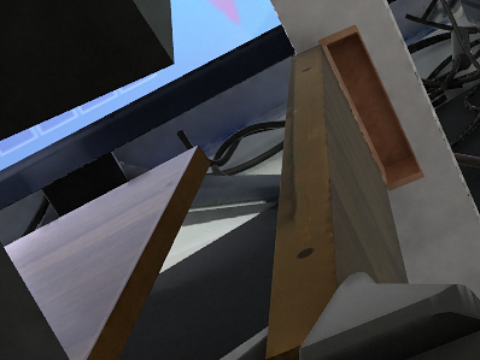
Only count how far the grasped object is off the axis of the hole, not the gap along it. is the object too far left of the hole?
yes

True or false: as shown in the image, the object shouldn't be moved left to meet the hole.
True

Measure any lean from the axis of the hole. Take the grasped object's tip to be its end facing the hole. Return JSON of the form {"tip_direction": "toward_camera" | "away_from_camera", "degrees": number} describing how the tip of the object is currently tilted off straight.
{"tip_direction": "away_from_camera", "degrees": 5.7}

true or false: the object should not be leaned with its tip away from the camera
true
